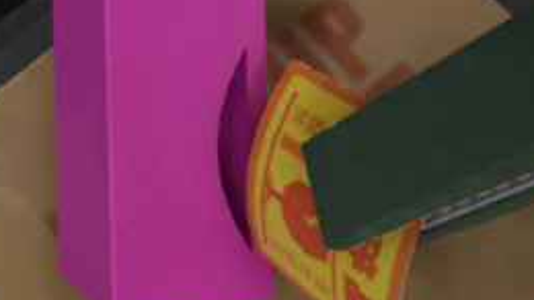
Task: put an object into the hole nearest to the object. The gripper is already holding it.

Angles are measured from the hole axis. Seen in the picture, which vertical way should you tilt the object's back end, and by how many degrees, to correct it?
Up, 16°
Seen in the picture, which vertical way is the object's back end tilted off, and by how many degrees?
Down, 16°
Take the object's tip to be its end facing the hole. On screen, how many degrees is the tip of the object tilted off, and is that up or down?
16°, up
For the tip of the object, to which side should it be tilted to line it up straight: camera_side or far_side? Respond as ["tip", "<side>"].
["tip", "far_side"]
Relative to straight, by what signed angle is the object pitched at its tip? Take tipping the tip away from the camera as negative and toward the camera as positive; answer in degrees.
+13°
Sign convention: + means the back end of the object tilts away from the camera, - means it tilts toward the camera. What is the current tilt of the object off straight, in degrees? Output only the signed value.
+13
